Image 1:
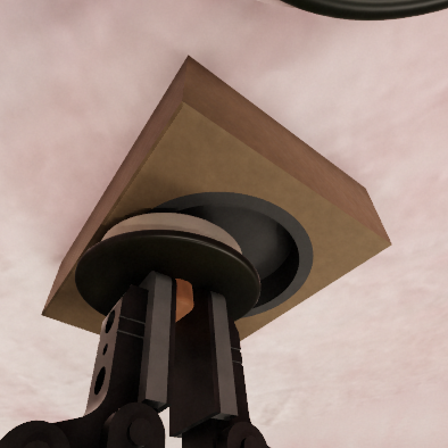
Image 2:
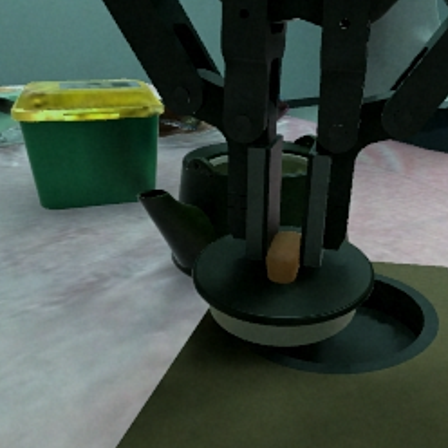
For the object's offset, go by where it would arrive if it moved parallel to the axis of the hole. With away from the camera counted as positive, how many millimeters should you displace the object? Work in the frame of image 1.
7 mm
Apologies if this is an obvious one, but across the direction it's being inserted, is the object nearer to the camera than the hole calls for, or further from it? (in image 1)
nearer
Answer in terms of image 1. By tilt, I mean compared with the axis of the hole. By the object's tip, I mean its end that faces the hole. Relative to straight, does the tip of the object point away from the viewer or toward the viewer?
toward
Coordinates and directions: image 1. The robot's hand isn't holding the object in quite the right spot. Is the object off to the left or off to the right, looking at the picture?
It's off to the left.
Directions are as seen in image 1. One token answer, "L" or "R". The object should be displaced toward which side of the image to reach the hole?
R
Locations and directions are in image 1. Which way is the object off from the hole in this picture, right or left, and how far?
Left, 16 mm
